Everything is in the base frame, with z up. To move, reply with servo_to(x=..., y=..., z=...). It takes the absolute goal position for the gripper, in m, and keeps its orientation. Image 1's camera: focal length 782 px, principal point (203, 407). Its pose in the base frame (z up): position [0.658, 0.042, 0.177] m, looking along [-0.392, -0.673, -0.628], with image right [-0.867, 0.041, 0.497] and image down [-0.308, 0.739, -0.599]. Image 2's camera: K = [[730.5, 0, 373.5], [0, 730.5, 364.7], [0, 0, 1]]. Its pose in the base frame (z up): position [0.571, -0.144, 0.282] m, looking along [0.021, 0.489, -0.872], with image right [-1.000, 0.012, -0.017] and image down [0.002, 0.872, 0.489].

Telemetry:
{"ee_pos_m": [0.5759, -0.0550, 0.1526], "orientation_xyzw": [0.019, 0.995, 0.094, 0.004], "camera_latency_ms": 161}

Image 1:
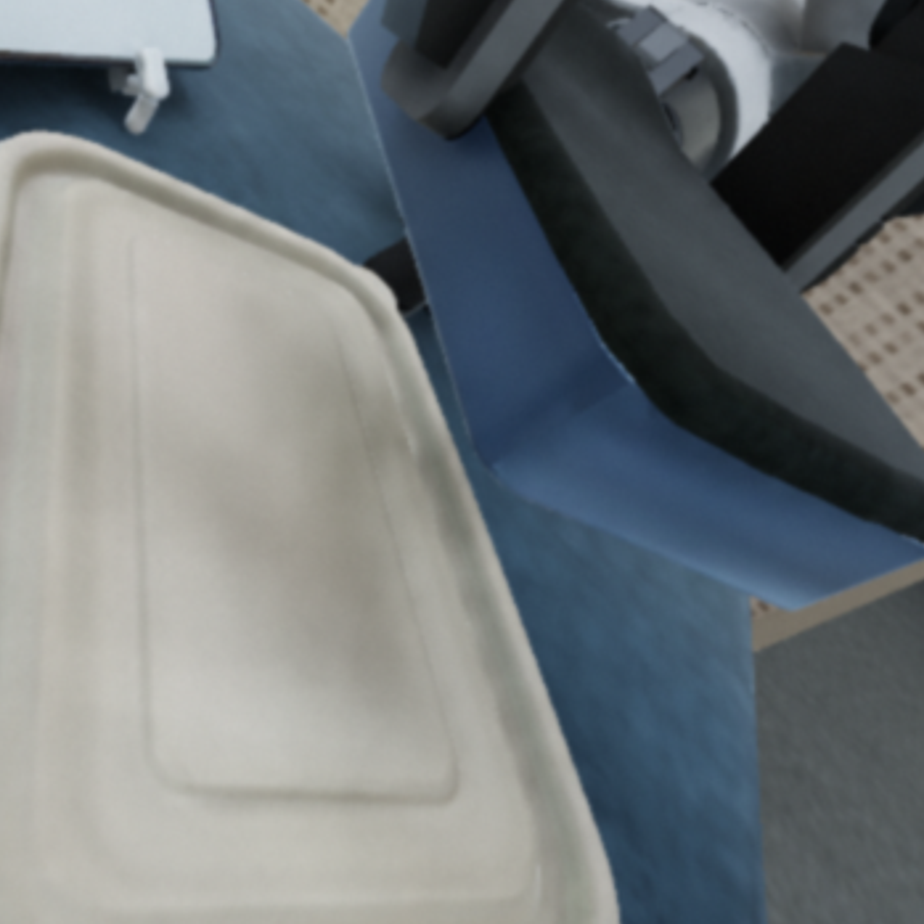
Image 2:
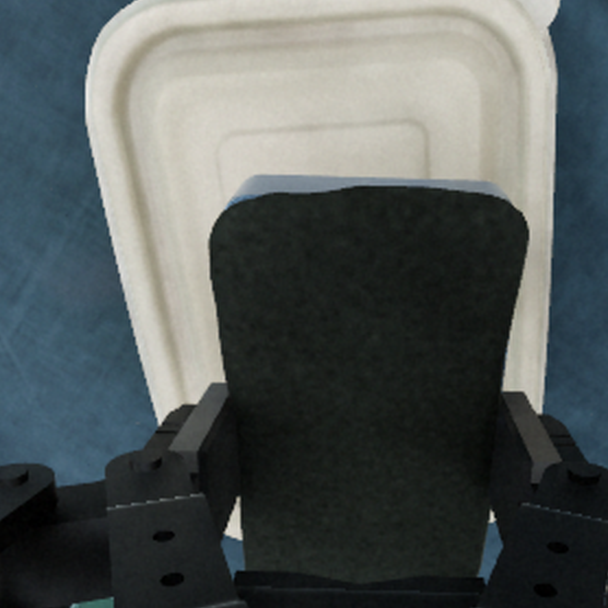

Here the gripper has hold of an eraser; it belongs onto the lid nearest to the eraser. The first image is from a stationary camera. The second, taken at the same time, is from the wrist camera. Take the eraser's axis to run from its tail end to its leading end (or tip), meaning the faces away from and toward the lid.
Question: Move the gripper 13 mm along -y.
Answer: servo_to(x=0.5759, y=-0.0680, z=0.1526)

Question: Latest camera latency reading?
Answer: 161 ms
